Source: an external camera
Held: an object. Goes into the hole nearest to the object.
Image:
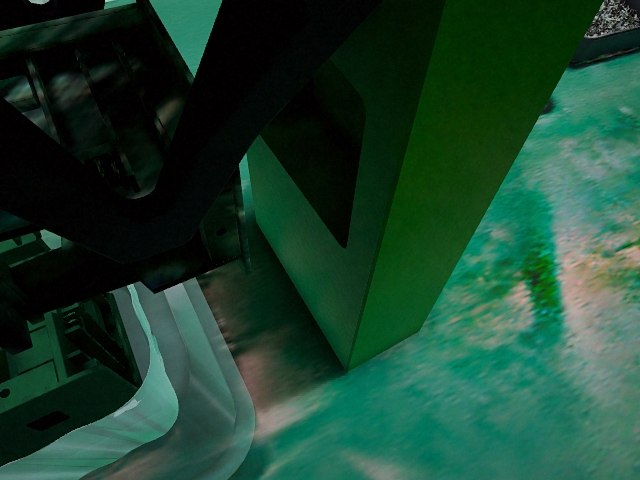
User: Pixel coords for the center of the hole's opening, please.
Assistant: [292, 112]
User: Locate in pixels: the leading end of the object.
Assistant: [200, 144]
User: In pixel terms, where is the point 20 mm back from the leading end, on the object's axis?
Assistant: [122, 169]
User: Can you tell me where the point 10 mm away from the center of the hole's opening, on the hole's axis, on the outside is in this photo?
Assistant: [257, 124]
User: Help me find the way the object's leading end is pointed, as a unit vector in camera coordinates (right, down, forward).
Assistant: [0.87, -0.37, 0.32]
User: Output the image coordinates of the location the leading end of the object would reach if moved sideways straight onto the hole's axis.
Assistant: [203, 144]
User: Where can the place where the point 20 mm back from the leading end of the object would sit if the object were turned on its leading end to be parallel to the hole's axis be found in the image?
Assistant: [123, 171]
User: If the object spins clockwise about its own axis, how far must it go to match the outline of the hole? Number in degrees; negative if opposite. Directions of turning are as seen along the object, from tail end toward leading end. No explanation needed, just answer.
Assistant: -1
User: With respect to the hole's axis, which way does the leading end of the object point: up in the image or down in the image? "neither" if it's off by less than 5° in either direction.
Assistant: neither
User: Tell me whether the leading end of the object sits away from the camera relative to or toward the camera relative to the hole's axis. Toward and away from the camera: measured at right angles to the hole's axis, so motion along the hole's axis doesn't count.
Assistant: Away
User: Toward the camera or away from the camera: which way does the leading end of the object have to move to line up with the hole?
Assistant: Toward
